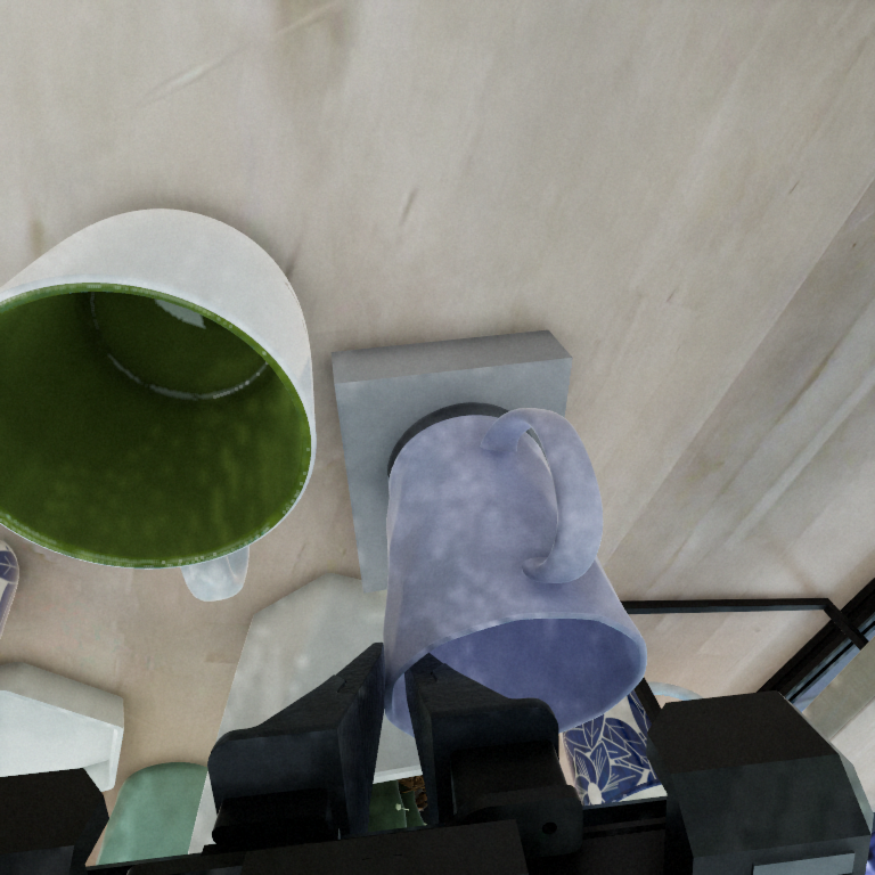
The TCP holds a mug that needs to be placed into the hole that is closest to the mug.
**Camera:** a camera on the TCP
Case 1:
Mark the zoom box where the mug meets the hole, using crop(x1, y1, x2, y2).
crop(160, 330, 700, 870)
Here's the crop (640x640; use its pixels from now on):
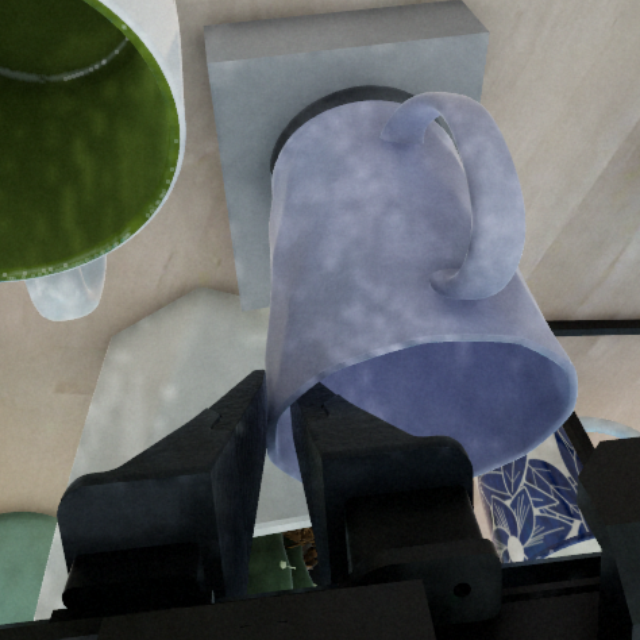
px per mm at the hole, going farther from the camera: 1.9
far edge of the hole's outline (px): [381, 222]
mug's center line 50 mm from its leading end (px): [388, 275]

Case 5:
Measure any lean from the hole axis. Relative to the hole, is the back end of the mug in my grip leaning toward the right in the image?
No

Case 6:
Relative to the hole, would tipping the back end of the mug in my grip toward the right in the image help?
Yes

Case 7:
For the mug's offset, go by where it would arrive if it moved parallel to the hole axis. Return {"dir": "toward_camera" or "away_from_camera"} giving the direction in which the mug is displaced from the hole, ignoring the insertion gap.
{"dir": "toward_camera"}

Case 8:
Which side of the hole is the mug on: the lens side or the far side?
the lens side
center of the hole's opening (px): [358, 162]

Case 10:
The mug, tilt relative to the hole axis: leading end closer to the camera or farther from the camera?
closer

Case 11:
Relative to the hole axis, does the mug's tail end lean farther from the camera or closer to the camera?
farther
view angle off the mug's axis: 45 deg
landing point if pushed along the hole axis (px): [355, 151]
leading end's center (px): [363, 170]
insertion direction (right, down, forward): [-0.20, -0.56, 0.81]
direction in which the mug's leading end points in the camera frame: [-0.12, -0.64, 0.76]
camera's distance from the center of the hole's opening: 27.1 cm
